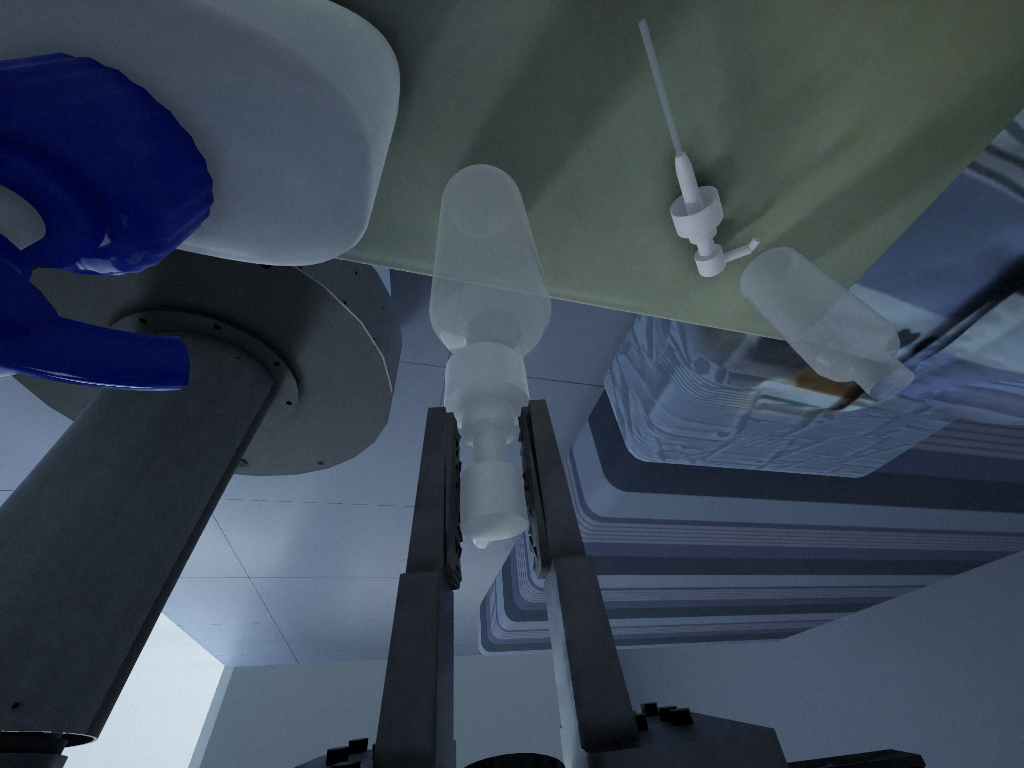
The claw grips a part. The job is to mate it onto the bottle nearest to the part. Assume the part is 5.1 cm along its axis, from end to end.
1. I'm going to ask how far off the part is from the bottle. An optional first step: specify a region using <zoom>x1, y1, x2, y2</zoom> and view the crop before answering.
<zoom>200, 140, 600, 540</zoom>
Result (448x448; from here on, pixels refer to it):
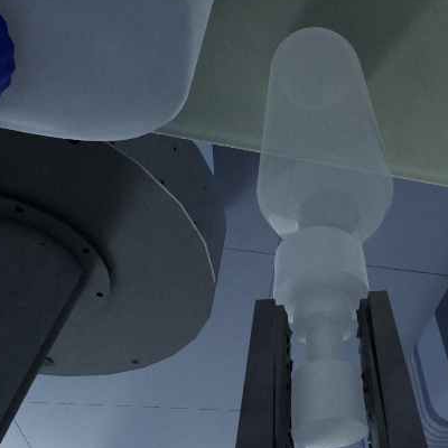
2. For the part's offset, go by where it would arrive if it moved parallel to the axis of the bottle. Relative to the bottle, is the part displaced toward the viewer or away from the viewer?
Toward the viewer
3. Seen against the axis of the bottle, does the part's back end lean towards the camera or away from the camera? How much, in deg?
5.0° away
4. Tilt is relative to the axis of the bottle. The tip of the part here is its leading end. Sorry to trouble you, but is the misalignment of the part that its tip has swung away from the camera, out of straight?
No
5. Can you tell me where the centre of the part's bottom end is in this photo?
[319, 258]
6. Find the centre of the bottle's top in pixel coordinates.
[328, 219]
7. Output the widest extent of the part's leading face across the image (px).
89
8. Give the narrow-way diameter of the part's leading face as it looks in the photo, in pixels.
59
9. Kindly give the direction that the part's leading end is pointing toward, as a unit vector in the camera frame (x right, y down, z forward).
[-0.08, -0.76, 0.64]
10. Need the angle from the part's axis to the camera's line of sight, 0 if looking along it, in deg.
47.8
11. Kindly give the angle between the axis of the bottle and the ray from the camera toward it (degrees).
37.8
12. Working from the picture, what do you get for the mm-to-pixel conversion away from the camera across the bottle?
2.5
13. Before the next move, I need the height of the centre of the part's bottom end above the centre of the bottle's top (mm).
18.4
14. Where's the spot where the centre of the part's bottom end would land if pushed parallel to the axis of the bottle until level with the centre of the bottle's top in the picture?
[317, 218]
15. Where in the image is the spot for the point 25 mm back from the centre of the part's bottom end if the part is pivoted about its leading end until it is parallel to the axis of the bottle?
[323, 328]
